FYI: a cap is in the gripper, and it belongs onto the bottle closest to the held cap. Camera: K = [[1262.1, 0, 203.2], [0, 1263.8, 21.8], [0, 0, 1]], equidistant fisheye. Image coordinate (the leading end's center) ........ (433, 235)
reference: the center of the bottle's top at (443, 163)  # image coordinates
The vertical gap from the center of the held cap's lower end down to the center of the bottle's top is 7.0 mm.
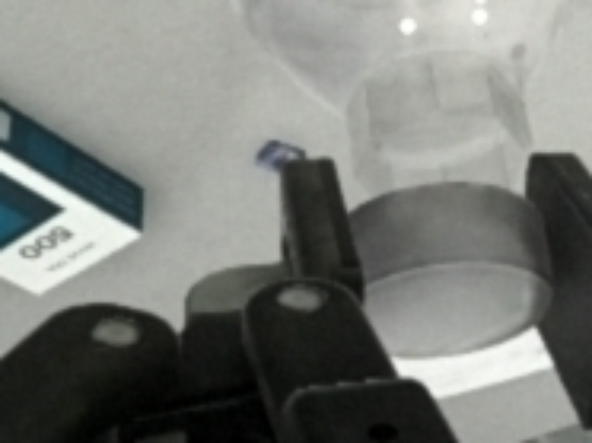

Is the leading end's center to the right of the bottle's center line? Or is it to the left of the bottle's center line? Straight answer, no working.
Left
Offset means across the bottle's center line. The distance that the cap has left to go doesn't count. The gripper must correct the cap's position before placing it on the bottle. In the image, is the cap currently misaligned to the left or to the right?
To the left
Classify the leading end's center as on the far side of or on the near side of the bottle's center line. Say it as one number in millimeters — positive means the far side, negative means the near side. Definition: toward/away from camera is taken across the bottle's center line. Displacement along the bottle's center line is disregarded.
6.3
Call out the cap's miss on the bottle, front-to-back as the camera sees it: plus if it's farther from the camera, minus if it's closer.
+6.3 mm
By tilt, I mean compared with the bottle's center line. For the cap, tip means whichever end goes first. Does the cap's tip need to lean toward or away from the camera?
It needs to lean away from the camera.
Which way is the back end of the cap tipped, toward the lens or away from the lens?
Away from the lens
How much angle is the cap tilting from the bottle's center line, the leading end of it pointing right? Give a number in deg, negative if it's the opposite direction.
1
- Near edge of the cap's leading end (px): (424, 180)
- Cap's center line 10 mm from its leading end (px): (442, 303)
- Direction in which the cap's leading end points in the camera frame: [-0.01, -0.78, 0.62]
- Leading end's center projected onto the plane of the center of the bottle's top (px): (427, 193)
